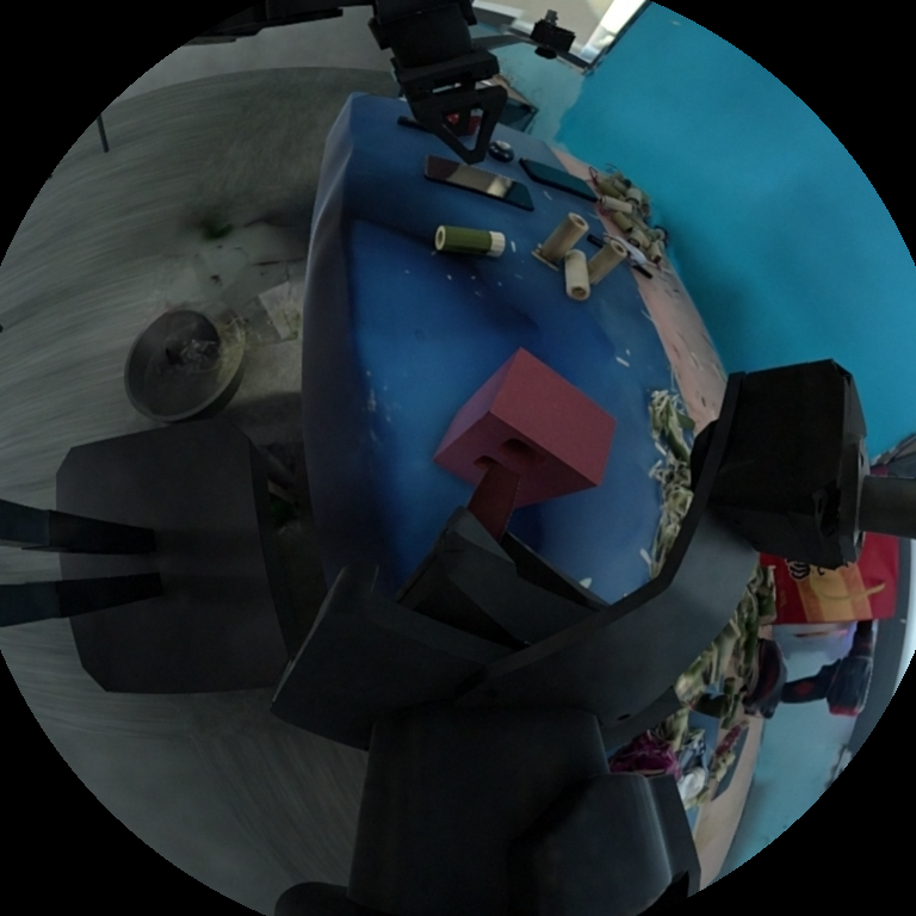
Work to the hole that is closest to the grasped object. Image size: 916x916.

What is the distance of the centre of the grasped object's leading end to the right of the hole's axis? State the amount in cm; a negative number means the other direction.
-0.42
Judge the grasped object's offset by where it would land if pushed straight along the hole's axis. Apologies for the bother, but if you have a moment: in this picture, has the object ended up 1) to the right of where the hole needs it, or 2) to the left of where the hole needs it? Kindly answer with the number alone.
2
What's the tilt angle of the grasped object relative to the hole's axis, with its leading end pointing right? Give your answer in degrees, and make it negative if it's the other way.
-1
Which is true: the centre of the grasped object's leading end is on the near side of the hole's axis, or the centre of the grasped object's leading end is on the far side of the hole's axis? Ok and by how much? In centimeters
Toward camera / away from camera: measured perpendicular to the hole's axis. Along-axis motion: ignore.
near side, 0.16 cm
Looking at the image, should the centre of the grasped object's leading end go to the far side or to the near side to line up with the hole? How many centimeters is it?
far side, 0.16 cm
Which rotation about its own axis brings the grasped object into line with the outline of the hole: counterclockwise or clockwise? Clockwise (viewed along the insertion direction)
clockwise
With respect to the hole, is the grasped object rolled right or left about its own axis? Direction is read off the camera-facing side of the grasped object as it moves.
left
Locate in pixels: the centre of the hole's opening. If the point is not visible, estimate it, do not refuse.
(520, 453)
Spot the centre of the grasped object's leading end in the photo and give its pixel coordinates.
(503, 473)
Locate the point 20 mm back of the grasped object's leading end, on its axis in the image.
(488, 509)
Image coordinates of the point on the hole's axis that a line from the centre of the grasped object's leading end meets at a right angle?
(510, 478)
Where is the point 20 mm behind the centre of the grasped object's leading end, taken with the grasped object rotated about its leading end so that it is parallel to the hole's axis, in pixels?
(487, 509)
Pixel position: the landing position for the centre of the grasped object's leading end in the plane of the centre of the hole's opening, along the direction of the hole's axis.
(513, 449)
